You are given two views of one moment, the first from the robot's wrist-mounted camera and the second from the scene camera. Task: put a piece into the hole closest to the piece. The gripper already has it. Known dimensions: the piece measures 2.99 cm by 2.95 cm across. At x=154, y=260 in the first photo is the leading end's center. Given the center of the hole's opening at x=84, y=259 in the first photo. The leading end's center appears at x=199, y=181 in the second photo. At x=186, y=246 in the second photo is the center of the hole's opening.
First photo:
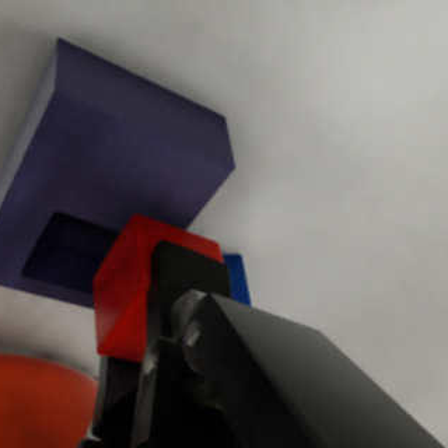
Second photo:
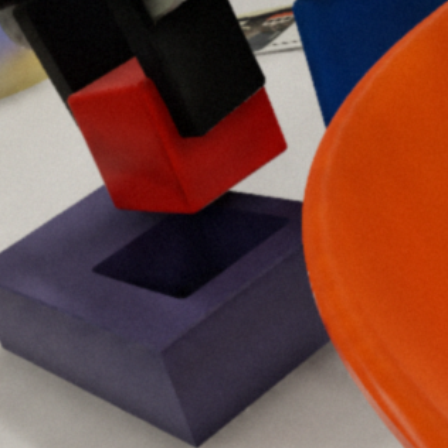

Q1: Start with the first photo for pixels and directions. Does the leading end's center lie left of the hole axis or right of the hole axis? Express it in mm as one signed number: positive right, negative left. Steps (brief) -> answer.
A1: Leading end at x=154, y=260, hole at x=84, y=259
Gap along the axis ≈ 4.3 mm
Pushed straight in, it lands at x=154, y=250
Its miss has a component of 69.7 px right
Scale that way ≈ 3.26 px/mm
Offset = 69.7 / 3.26 = 21.4 mm
Answer: +21.4

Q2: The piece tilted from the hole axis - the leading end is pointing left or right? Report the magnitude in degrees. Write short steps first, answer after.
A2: Leading end at x=154, y=260
10 mm back along its center line: x=158, y=284
If it were straight, that would be at x=156, y=286
The difference has a component of 1.5 px right
At about 3.39 px/mm, that's 1.5 / 3.39 = 0.4 mm
Its back end leans asin(0.4 / 10) = 2° that way, so its leading end points left
Answer: left, 2°

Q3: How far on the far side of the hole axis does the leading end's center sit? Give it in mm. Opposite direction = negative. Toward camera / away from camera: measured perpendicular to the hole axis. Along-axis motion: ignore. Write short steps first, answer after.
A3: The first photo: leading end at x=154, y=260, hole at x=84, y=259
The second photo: leading end at x=199, y=181, hole at x=186, y=246
Let g be the gap along the axis, d the offset away from the first photo's camera, and s the offset to the right in the first photo
s ≈ 21.4 mm
In the first photo it looks -0.3 mm out along the axis: 0.76 g + 0.65 d - 0.05 s = -0.3
In the second photo it looks 12.9 mm out along the axis: 0.9 g - 0.22 d + 0.38 s = 12.9
Solving: g = 4.3 mm, d = -3.9 mm
Answer: -3.9

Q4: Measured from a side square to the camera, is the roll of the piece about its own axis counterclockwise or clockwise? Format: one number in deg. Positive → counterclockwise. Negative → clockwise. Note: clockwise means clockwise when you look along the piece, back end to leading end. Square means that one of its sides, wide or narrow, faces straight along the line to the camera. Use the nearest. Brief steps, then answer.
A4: Across its leading end, its midline runs from x=110, y=246 to x=195, y=273
Square to the camera, that would run from x=106, y=267 to x=202, y=254
So it's rolled about 34° clockwise
Answer: -34

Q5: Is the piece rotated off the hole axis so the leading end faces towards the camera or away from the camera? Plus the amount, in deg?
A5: away, 6°

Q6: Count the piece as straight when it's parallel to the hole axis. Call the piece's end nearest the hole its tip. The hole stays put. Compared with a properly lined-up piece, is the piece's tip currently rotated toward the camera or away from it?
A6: The tip is rotated 6° away from the camera.

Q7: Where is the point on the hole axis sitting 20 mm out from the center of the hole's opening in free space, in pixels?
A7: x=83, y=311

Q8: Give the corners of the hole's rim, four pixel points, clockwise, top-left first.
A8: x=54, y=210, x=152, y=242, x=109, y=299, x=18, y=275

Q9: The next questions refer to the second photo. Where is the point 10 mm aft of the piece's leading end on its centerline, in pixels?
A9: x=182, y=142

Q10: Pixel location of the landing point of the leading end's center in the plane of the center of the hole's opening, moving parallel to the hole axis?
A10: x=204, y=198
